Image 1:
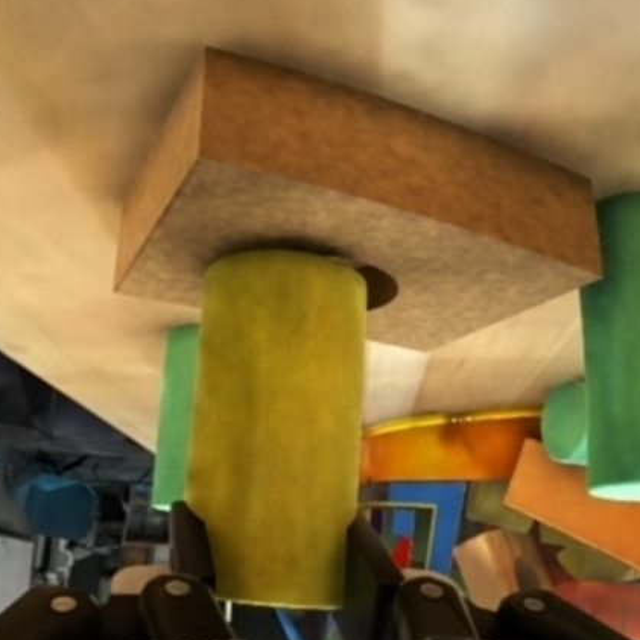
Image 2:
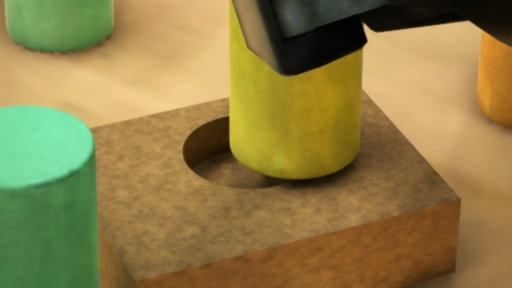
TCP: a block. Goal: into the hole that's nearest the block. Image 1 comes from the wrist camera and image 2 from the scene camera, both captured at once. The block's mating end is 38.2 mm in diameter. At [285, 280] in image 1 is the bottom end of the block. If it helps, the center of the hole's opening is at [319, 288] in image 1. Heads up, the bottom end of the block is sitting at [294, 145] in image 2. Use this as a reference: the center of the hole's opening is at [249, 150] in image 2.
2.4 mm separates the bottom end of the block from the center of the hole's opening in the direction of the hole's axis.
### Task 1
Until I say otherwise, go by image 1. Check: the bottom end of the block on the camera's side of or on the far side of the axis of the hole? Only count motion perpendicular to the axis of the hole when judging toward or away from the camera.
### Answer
camera's side

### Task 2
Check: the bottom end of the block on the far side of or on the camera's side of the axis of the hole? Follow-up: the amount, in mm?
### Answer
10.3 mm to the camera's side

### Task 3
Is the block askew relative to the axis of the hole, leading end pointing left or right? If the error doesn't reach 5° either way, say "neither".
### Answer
neither

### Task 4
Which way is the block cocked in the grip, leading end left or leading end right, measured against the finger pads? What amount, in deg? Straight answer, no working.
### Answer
4° right

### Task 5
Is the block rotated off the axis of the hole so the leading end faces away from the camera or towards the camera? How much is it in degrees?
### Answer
1° towards
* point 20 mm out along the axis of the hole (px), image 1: [316, 365]
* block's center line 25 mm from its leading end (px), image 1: [279, 383]
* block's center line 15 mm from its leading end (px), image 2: [295, 102]
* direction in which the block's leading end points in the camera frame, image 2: [-0.01, 0.85, 0.53]
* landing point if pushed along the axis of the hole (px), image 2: [294, 152]
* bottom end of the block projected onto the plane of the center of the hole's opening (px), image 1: [286, 270]
